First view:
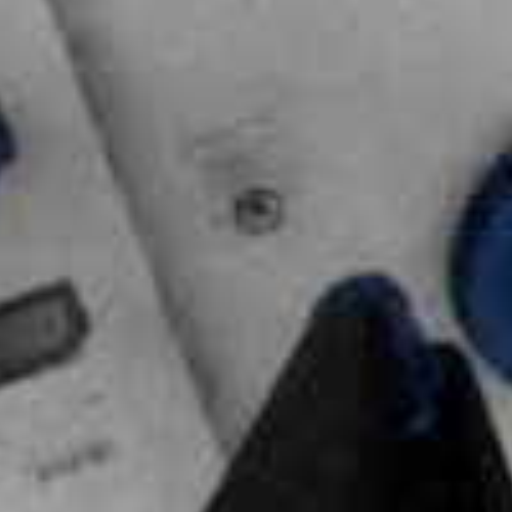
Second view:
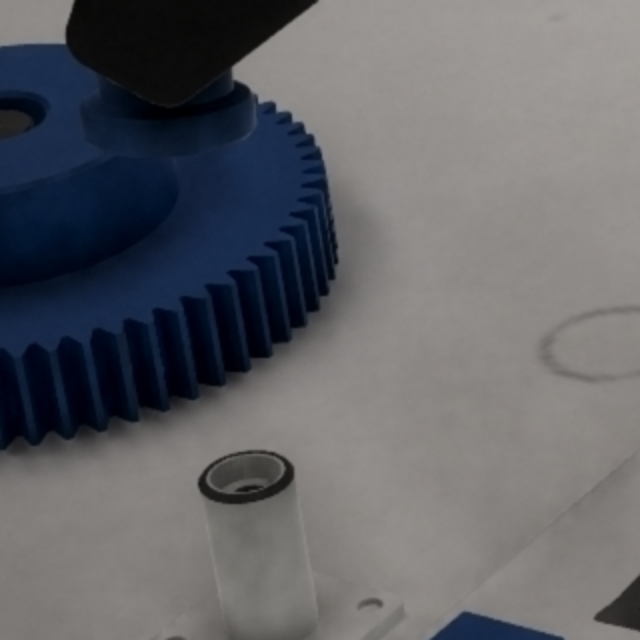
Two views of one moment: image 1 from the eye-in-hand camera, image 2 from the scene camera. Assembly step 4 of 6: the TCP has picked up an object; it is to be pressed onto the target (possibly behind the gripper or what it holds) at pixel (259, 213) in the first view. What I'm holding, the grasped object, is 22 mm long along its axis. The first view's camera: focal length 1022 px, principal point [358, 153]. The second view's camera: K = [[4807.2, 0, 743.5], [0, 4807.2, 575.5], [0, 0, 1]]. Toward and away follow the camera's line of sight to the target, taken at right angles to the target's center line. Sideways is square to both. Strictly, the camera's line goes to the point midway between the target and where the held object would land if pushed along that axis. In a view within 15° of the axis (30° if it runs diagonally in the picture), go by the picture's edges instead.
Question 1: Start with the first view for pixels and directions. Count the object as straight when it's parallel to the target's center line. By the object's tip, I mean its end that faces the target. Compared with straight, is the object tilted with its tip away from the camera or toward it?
It's tilted with its tip toward the camera.
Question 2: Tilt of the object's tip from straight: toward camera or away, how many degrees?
Toward, 11°
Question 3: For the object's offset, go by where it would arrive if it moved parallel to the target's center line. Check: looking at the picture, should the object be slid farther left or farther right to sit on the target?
Farther left
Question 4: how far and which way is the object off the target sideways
5.1 mm right
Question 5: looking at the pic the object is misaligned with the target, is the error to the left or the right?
to the right
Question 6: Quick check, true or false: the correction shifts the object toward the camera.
True
